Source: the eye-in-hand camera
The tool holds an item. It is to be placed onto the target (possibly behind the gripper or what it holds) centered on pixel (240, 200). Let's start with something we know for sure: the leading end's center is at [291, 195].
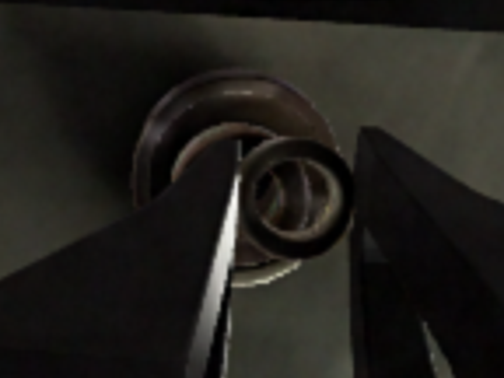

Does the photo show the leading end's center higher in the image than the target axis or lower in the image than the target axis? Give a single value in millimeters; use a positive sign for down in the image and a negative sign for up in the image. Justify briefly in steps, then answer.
Leading end at [291, 195], target at [240, 200]
Gap along the axis ≈ 2.2 mm
Pushed straight on, it lands at [290, 192]
Its miss has a component of 7.1 px up in the image
Scale that way ≈ 7.22 px/mm
Offset = 7.1 / 7.22 = 1.0 mm
So: -1.0
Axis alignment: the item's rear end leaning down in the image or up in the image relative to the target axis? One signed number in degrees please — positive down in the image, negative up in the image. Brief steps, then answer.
Leading end at [291, 195]
10 mm back along its center line: [296, 199]
If it were straight, that would be at [300, 212]
The difference has a component of 12.9 px up in the image
At about 7.81 px/mm, that's 12.9 / 7.81 = 1.7 mm
Its rear end leans asin(1.7 / 10) = 10° that way, so its leading end points down in the image
So: -10
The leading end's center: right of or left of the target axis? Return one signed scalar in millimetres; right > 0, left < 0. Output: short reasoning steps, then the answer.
Leading end at [291, 195], target at [240, 200]
Gap along the axis ≈ 2.2 mm
Pushed straight on, it lands at [290, 192]
Its miss has a component of 49.2 px right
Scale that way ≈ 7.39 px/mm
Offset = 49.2 / 7.39 = 6.7 mm
So: 6.7
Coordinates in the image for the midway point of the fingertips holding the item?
[294, 175]
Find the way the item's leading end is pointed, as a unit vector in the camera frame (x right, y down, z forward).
[-0.06, 0.10, 0.99]
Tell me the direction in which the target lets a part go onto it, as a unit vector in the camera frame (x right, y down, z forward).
[-0.11, -0.06, 0.99]
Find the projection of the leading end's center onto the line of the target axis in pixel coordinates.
[241, 203]
